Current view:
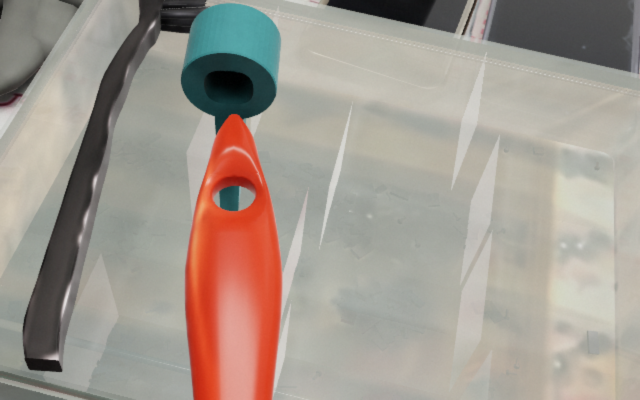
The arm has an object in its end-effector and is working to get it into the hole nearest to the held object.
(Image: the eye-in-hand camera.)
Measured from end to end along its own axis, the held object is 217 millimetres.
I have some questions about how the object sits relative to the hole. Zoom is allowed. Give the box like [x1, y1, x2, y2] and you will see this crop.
[110, 10, 330, 230]
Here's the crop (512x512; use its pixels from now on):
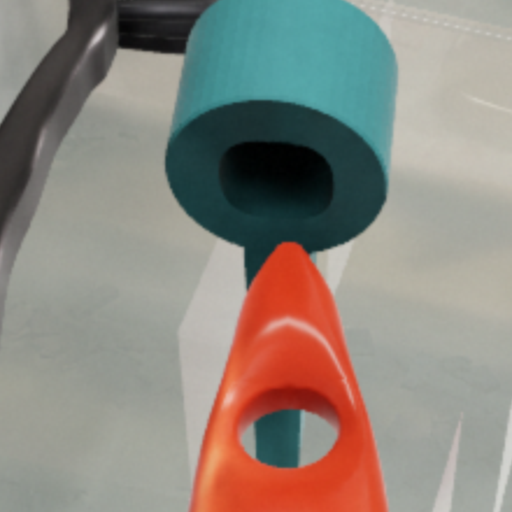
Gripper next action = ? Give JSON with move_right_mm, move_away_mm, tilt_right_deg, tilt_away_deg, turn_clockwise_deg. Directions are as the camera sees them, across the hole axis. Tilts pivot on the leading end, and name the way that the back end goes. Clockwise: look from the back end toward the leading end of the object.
{"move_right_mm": -2.6, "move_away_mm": -6.5, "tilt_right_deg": -5, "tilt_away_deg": 1, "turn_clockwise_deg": 0}
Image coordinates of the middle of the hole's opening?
(276, 181)
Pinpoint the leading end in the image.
(290, 251)
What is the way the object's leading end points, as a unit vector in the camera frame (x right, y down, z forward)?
[-0.06, -0.81, 0.58]
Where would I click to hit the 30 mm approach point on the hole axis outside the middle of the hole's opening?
(246, 390)
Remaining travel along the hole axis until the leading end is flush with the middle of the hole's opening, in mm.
5 mm
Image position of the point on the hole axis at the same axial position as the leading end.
(272, 210)
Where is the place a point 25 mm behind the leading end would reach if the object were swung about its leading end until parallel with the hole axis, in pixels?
(267, 426)
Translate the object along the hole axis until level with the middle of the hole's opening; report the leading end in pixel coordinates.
(294, 222)
